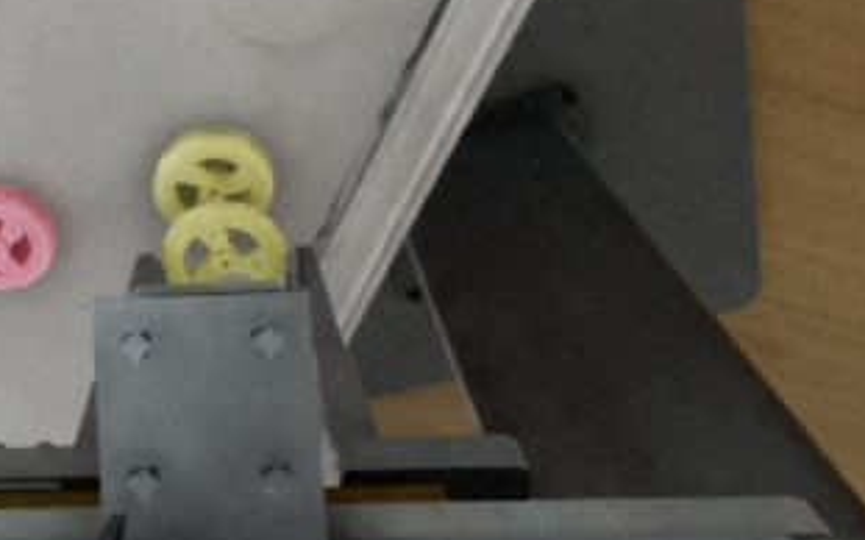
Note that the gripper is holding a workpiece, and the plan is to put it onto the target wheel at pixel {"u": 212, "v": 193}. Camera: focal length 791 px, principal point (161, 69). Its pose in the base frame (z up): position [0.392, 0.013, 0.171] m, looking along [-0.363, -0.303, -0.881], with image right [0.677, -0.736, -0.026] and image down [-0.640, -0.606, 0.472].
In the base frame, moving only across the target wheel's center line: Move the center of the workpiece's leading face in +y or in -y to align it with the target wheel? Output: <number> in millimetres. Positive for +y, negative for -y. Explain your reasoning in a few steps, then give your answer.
Move right ≈ -1.7 mm, along [0.73, -0.68, 0.00]
Move away from the camera ≈ -9.5 mm, along [-0.68, -0.73, 0.00]
y: -1.7 × -0.68 + -9.5 × -0.73 = 8.1 mm
So: +8.1
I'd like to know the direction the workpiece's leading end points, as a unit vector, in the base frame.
[-0.07, -0.07, -1.00]
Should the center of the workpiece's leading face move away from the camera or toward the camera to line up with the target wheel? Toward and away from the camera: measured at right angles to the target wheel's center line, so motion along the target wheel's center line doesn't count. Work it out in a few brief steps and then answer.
Leading end at (223, 251), target wheel at (212, 193)
Gap along the axis ≈ 10.9 mm
Pushed straight on, it lands at (221, 222)
Its miss has a component of 29.9 px away from the camera
Scale that way ≈ 3.14 px/mm
Offset = 29.9 / 3.14 = 9.5 mm
So: toward
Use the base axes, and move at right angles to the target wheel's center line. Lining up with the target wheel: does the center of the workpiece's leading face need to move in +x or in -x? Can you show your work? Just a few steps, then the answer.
Move right ≈ -1.7 mm, along [0.73, -0.68, 0.00]
Move away from the camera ≈ -9.5 mm, along [-0.68, -0.73, 0.00]
x: -1.7 × 0.73 + -9.5 × -0.68 = 5.2 mm
So: +x
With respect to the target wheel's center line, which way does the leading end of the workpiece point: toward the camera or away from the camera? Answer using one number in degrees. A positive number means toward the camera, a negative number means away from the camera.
-5
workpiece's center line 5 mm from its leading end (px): (224, 263)
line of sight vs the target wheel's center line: 37°
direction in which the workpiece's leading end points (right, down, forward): [0.03, -0.39, 0.92]
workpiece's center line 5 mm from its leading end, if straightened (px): (224, 265)
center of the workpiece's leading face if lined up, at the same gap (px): (214, 221)
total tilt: 5°
